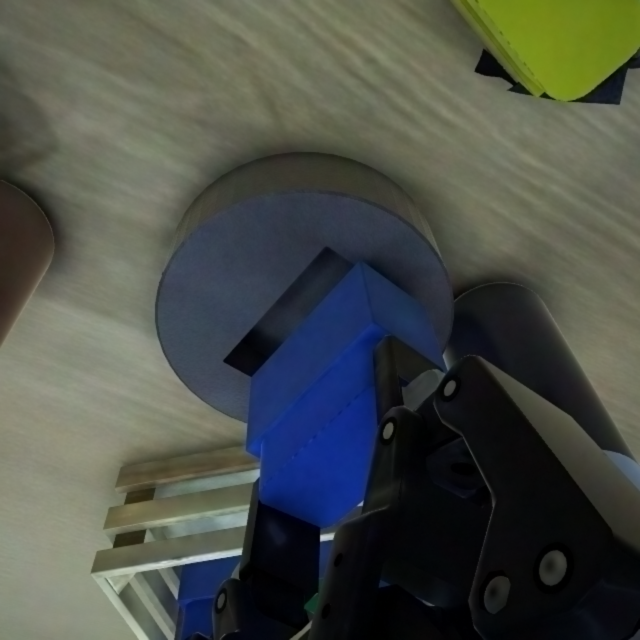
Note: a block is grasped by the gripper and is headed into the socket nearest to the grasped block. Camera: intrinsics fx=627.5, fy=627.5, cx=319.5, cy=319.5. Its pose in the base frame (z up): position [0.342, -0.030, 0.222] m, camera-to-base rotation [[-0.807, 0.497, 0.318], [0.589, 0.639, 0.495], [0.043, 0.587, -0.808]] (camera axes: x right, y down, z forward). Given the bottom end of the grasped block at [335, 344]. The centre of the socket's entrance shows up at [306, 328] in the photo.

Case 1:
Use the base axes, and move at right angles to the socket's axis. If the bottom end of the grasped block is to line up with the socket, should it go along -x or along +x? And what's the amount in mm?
+x, 8.9 mm
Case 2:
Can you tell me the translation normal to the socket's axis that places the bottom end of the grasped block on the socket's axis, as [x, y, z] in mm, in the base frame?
[8.9, -5.5, 0.0]
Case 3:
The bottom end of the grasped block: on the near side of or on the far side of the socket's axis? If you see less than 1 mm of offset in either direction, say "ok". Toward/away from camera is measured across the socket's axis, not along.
ok
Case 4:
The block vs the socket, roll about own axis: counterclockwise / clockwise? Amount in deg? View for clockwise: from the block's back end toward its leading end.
Clockwise, 1°
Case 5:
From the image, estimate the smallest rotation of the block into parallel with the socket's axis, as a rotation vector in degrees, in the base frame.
[-2, 2, 0]
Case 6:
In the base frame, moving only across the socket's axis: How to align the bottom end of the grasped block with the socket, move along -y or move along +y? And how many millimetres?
-y, 5.5 mm
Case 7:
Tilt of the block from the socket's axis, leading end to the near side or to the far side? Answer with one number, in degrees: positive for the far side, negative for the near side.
3
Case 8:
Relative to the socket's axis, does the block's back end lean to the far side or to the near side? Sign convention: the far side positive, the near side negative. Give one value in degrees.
-3
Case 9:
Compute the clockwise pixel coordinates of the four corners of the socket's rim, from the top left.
[326, 245], [395, 293], [289, 397], [222, 361]
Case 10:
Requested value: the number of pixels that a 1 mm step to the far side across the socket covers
2.1
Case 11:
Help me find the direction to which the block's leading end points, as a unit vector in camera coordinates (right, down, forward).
[-0.05, -0.54, 0.84]
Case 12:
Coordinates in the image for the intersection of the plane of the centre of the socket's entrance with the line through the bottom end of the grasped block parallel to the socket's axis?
[333, 325]
